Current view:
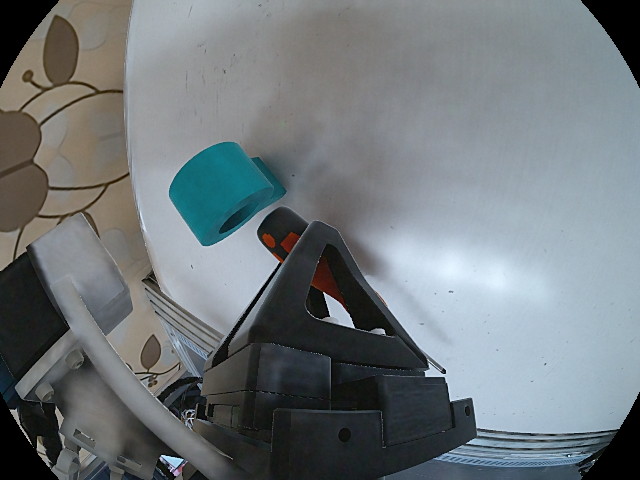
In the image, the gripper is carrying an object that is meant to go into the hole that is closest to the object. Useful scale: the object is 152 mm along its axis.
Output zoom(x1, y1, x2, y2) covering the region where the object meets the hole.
zoom(200, 110, 390, 300)
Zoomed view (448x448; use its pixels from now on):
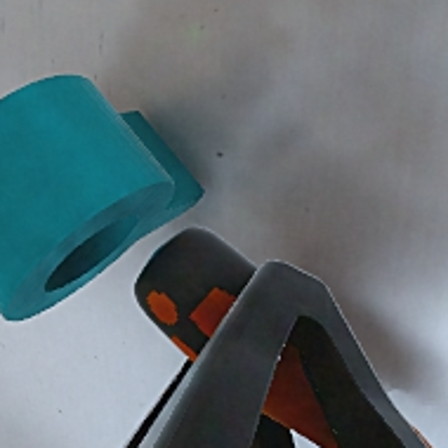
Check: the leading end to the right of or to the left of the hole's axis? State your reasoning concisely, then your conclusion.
Leading end at [157, 252], hole at [91, 253]
Gap along the axis ≈ 8.5 mm
Pushed straight in, it lands at [134, 222]
Its miss has a component of 52.7 px to the right
Scale that way ≈ 4.59 px/mm
Offset = 52.7 / 4.59 = 11.5 mm
Answer: Right
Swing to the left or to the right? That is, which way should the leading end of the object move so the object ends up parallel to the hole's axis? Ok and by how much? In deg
Right, 8°
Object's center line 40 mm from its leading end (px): [293, 374]
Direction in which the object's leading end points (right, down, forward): [-0.74, -0.67, -0.06]
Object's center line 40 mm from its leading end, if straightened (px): [274, 393]
